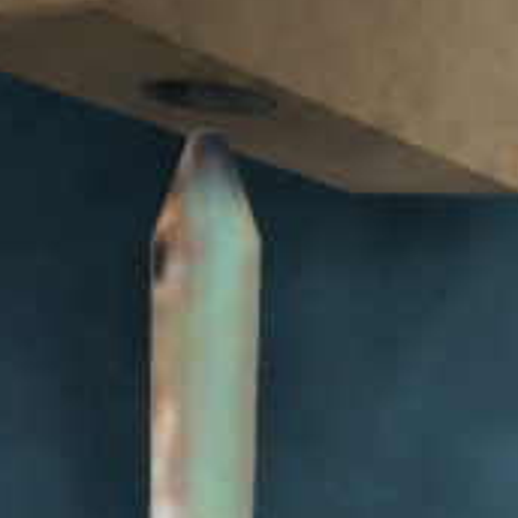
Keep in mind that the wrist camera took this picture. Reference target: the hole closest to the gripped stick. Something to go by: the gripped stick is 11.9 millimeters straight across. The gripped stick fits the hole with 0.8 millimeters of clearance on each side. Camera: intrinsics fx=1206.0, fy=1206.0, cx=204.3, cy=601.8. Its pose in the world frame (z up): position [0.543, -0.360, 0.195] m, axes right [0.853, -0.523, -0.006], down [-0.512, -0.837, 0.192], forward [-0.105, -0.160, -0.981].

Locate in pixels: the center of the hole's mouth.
(208, 97)
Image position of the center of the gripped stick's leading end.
(207, 130)
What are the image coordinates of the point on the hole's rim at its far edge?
(207, 110)
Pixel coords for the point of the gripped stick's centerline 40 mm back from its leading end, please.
(201, 498)
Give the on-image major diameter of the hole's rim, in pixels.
125 px
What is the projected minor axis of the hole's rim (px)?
27 px
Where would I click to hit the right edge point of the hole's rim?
(270, 105)
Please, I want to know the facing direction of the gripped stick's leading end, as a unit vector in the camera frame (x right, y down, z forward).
[0.02, -0.97, -0.25]
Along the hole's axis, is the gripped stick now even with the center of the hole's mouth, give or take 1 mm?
no
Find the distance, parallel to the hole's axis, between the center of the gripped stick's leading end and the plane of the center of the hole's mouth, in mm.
3.9 mm
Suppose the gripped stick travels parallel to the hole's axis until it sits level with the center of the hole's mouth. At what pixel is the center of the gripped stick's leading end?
(212, 92)
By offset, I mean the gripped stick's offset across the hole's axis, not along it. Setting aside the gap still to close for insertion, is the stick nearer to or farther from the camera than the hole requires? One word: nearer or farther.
nearer
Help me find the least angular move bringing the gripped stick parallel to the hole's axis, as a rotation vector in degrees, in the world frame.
[-3, 2, -6]
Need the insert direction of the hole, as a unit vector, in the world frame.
[0.62, 0.78, 0.00]
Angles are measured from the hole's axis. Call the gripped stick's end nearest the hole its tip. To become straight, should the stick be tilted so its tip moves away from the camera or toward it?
It should be tilted so its tip moves away from the camera.
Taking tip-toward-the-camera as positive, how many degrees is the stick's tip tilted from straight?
3 degrees
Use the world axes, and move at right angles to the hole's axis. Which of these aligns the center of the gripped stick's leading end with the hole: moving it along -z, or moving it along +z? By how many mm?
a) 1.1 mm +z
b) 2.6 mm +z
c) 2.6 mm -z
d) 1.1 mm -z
c
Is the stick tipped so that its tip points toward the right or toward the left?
Its tip points toward the left.
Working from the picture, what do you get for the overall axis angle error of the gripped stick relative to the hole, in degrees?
7°
